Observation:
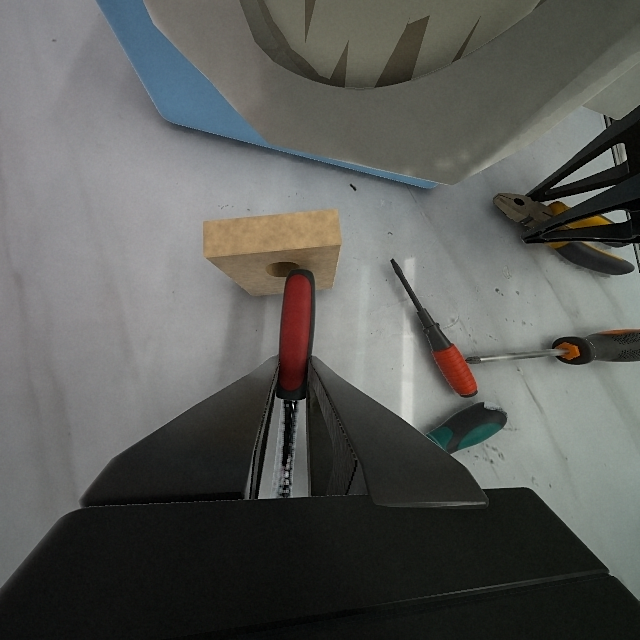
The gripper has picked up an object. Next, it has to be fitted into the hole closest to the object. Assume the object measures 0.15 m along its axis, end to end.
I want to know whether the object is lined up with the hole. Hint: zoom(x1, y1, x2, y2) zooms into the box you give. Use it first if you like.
zoom(200, 210, 380, 390)
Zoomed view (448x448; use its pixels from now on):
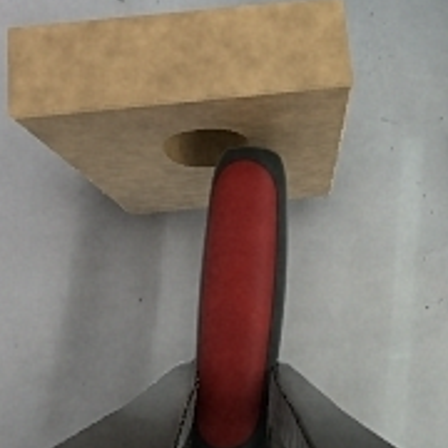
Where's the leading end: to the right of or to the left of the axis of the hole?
right
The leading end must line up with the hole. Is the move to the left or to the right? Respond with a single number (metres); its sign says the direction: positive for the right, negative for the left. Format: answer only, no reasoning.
-0.0101
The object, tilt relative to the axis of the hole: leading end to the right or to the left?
right
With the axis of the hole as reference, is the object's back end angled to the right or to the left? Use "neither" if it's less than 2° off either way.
left
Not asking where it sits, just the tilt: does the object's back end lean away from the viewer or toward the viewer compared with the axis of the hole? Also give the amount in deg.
0°
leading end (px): [253, 151]
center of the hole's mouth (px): [208, 149]
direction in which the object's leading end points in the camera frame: [0.08, -0.98, 0.17]
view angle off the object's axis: 66°
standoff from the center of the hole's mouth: 0.0009 m
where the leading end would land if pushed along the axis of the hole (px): [253, 147]
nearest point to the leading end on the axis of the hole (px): [208, 153]
